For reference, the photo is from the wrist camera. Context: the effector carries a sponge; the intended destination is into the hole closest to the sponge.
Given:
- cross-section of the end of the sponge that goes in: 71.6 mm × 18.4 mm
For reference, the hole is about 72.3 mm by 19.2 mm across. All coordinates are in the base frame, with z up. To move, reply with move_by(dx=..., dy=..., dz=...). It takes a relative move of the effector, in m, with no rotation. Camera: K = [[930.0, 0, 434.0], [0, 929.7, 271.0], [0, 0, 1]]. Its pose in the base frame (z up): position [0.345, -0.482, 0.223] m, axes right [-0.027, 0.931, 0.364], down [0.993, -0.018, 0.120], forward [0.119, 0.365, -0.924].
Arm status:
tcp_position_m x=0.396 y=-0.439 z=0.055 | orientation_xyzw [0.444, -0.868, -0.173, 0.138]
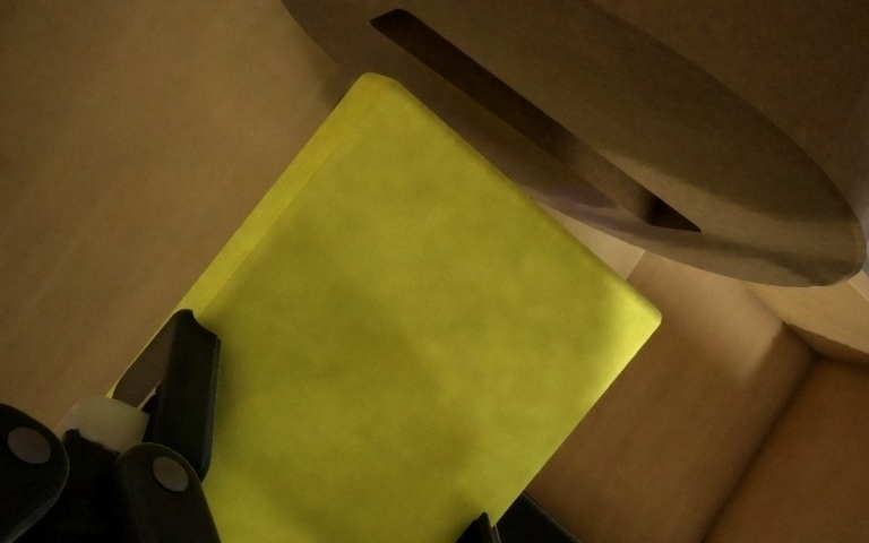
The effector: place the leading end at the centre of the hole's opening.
move_by(dx=-0.012, dy=0.004, dz=-0.001)
